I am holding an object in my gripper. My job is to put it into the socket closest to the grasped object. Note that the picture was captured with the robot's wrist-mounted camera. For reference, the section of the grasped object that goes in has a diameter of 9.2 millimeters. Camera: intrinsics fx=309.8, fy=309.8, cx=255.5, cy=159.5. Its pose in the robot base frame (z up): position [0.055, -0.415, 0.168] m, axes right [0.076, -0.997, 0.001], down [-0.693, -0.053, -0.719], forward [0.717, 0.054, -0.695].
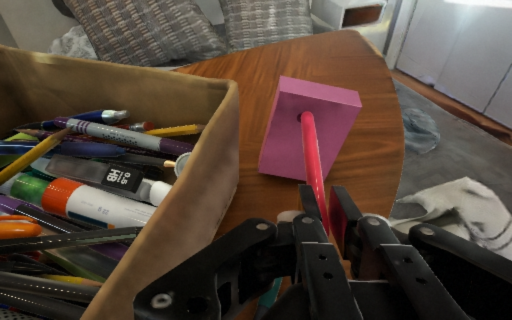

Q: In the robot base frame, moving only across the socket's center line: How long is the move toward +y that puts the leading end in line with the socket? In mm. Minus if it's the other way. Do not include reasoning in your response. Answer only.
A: +1.0

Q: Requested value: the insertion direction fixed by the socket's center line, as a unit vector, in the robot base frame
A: [1.00, 0.00, 0.00]

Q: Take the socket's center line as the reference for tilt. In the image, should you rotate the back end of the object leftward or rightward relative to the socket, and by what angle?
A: Leftward, 2°

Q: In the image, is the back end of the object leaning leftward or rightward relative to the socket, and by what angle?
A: Rightward, 2°

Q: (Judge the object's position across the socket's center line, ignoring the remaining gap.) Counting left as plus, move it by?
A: 2.6 mm

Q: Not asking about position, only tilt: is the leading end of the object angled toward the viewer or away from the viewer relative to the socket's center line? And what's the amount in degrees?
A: 4° toward

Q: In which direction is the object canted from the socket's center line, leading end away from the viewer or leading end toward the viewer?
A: toward

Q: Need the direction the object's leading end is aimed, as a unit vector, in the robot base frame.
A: [1.00, 0.04, 0.06]

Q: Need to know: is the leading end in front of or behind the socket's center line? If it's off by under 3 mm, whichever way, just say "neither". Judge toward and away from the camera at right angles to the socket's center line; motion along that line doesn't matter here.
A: in front

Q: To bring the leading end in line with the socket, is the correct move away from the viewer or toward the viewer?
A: away
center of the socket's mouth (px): (303, 117)
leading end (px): (306, 114)
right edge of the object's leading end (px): (312, 114)
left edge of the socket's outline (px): (296, 118)
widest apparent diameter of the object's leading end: 11 px
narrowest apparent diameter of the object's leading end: 8 px
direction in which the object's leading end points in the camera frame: [0.04, -0.73, 0.68]
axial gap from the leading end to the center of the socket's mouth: 9.5 mm
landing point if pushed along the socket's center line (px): (306, 107)
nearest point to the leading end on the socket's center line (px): (303, 125)
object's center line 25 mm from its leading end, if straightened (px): (308, 136)
